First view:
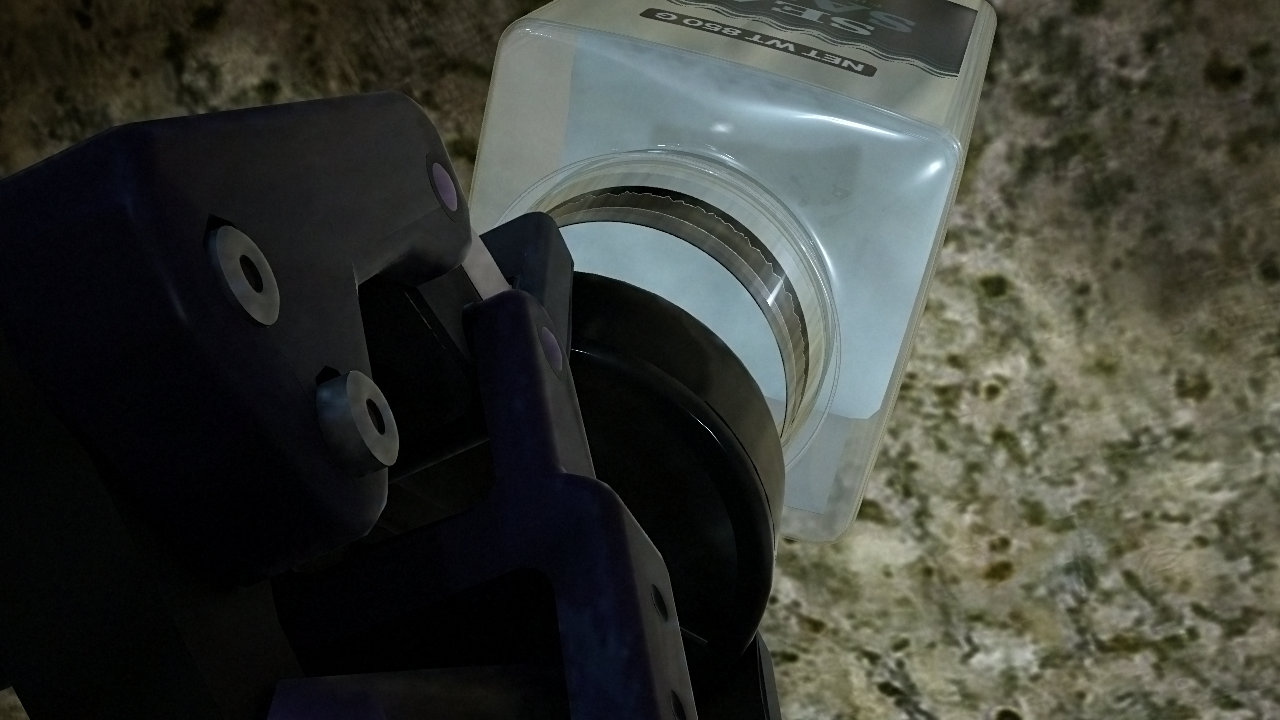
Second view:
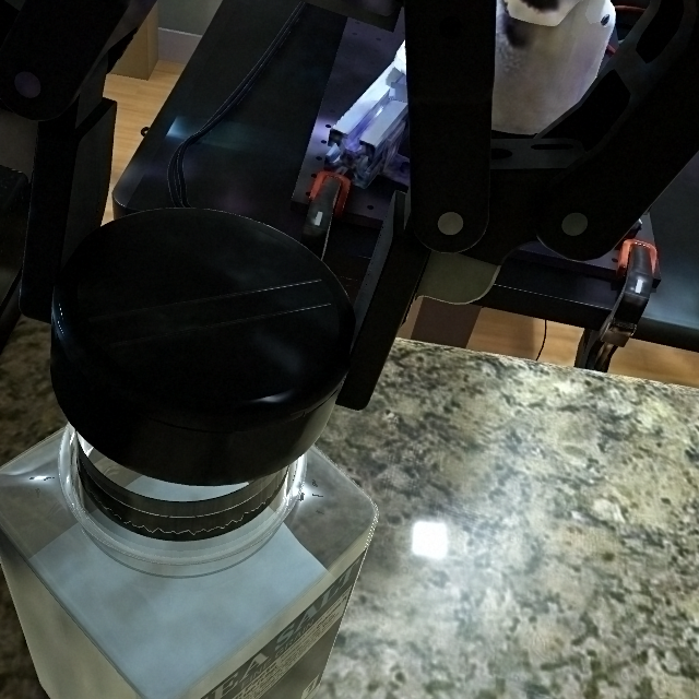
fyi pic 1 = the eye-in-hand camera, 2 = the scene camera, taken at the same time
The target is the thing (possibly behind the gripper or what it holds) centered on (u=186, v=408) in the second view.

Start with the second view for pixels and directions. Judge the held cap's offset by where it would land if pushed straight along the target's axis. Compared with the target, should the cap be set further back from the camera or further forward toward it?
Further back

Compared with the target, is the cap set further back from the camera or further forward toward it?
Further forward

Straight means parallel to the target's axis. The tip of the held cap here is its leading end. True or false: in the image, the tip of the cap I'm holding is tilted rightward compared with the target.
False

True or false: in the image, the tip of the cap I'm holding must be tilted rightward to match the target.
True

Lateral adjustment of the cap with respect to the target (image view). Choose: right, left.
Left

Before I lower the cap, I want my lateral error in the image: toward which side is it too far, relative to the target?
The right.

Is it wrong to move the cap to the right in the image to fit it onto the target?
Yes
